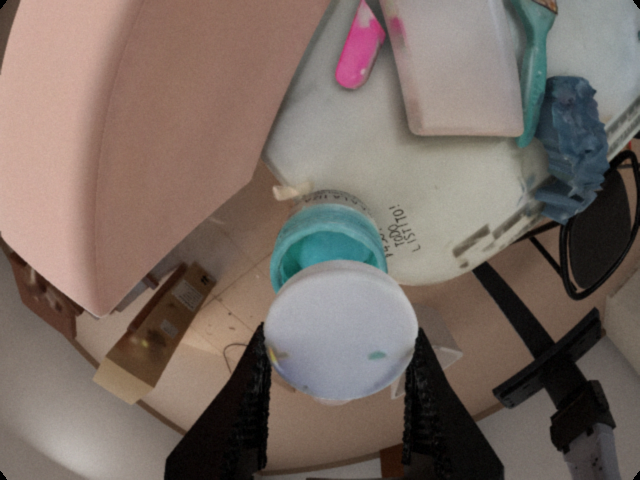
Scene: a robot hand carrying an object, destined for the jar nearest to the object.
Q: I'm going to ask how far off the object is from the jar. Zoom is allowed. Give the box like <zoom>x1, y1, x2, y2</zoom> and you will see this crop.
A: <zoom>210, 140, 470, 400</zoom>
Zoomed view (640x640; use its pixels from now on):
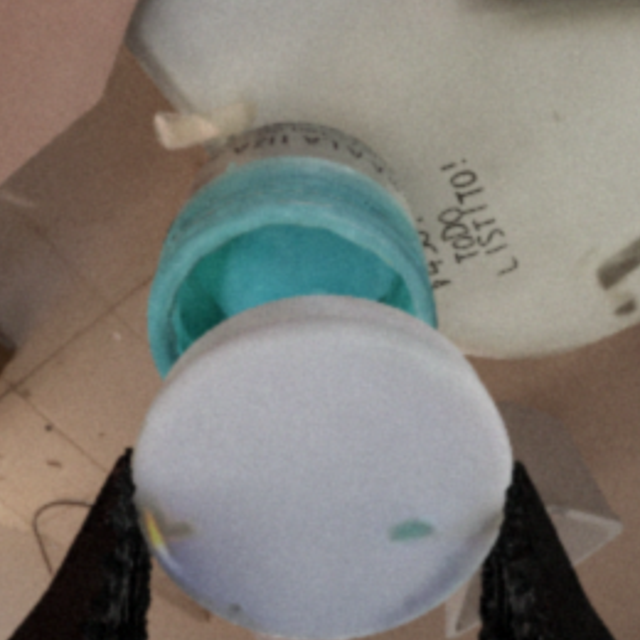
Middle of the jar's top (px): (291, 346)
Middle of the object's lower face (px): (321, 462)
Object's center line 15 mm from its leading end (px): (322, 504)
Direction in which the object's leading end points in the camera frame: [0.06, -0.19, 0.98]
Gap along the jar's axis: 30 mm
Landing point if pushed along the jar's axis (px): (319, 375)

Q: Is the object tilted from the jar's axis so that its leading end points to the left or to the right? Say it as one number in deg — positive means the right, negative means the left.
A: 0

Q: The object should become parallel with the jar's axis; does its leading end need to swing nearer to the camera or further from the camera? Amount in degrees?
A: Nearer, 13°

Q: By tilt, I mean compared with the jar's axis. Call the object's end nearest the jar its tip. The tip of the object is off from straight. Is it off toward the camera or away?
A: away

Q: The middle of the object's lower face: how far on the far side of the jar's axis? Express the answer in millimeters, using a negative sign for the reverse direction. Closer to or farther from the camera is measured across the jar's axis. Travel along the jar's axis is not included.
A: 8

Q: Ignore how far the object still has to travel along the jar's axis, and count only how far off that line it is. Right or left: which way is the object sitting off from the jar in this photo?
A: right
